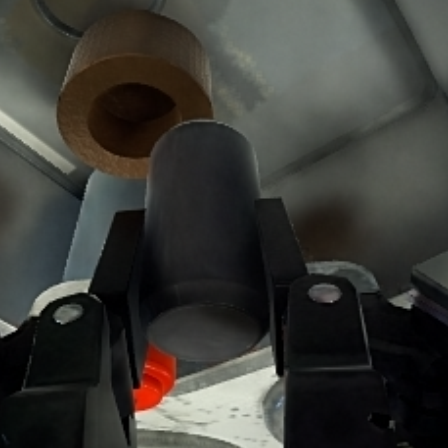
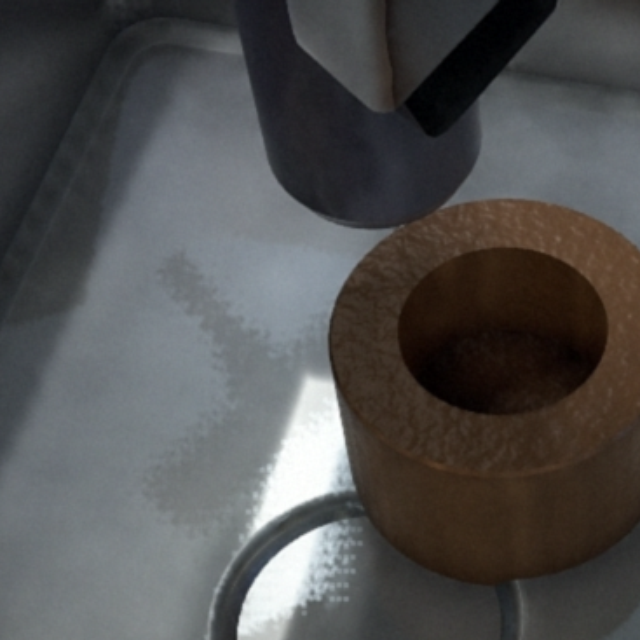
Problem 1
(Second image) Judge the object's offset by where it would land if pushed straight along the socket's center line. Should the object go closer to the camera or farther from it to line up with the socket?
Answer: Closer

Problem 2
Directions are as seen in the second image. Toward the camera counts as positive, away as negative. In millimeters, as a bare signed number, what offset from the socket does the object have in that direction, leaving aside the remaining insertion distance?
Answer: -14.4

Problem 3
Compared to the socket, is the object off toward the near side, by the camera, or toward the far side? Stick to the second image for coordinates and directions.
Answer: Toward the far side, 14.4 mm.

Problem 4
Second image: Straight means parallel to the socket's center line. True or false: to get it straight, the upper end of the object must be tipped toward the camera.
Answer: False

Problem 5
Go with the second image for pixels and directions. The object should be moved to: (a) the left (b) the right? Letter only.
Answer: b
